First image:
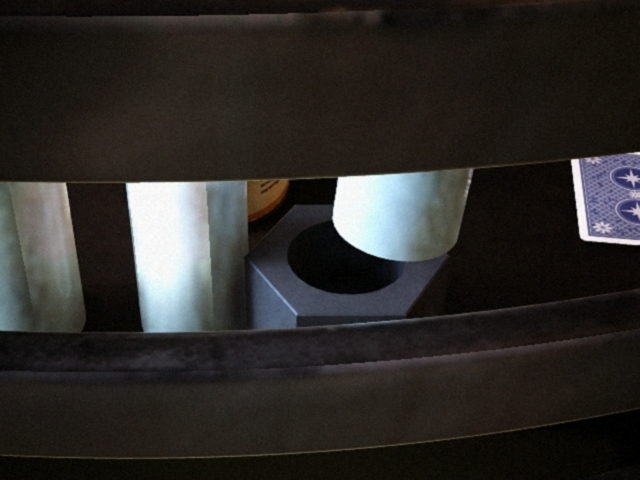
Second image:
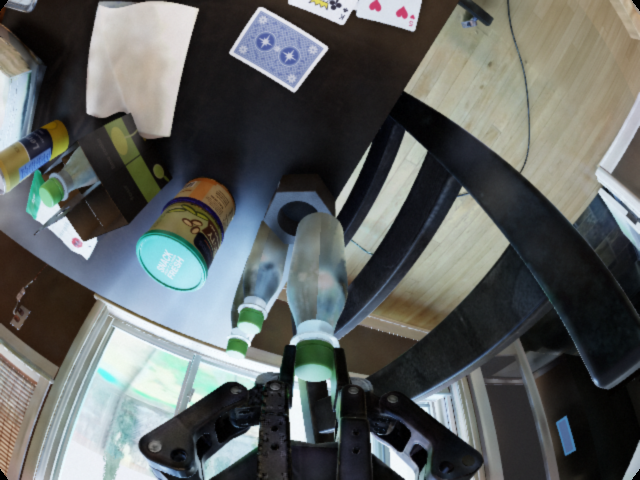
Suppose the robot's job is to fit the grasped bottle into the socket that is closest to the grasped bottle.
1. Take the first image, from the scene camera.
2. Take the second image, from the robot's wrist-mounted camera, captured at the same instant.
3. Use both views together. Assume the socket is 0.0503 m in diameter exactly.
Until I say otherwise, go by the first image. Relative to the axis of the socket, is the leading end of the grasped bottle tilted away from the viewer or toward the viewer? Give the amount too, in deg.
toward, 2.7 deg
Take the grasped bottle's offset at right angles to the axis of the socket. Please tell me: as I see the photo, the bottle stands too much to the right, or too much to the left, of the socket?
Too much to the right
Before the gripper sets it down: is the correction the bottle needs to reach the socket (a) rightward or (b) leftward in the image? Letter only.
b
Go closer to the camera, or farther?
Farther.
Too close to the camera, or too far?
Too close.
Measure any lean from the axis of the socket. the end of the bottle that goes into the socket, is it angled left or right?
left
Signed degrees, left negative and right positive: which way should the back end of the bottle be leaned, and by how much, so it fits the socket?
-5.6°
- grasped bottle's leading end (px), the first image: (395, 223)
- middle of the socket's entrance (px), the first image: (347, 255)
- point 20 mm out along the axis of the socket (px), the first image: (349, 216)
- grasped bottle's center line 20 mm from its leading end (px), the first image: (404, 179)
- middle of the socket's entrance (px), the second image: (298, 219)
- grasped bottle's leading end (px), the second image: (319, 233)
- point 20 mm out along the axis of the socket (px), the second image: (296, 229)
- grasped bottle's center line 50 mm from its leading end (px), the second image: (318, 261)
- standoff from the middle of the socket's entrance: 32 mm
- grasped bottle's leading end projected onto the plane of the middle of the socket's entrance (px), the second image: (320, 216)
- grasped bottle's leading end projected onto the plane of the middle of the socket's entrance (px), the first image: (390, 286)
